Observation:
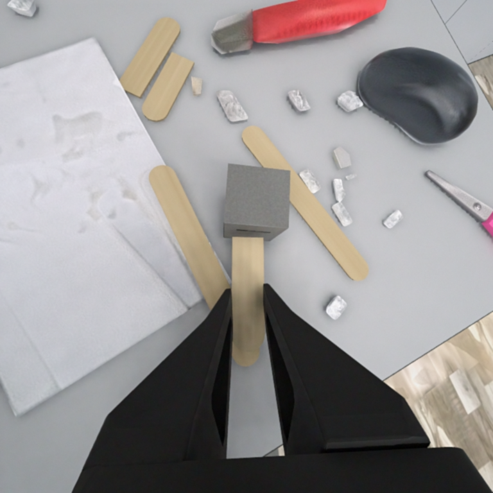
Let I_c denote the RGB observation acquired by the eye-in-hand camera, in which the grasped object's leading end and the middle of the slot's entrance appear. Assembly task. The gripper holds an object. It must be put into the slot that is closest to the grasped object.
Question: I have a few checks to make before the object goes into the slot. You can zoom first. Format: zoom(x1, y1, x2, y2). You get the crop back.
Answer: zoom(160, 170, 320, 330)
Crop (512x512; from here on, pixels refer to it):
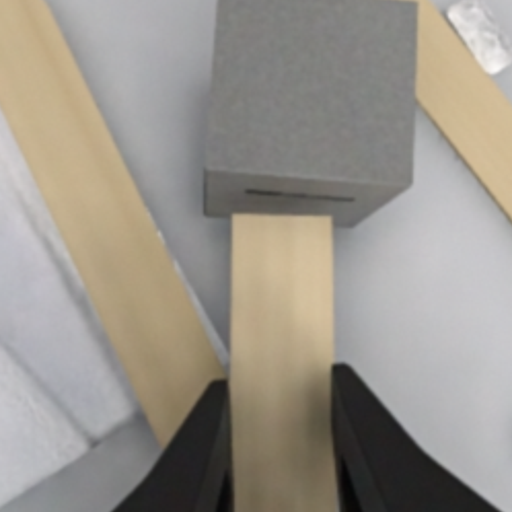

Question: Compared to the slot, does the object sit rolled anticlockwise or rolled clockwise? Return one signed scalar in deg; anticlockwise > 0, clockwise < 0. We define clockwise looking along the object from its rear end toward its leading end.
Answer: -1

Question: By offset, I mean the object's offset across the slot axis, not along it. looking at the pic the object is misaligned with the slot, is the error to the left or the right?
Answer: to the left

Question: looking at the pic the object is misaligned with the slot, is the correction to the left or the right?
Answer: to the right

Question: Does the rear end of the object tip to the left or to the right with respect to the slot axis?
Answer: right

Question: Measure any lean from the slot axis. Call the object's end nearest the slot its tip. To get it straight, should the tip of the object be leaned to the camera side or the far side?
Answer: Lean it 2° to the camera side.
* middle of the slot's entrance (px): (300, 195)
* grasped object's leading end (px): (282, 216)
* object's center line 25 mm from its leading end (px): (282, 348)
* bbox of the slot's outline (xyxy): [244, 189, 356, 202]
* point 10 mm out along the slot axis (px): (297, 248)
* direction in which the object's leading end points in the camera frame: [0.00, -0.98, 0.17]
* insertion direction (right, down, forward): [0.06, -0.99, 0.14]
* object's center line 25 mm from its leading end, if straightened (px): (274, 348)
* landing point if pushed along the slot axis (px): (283, 197)
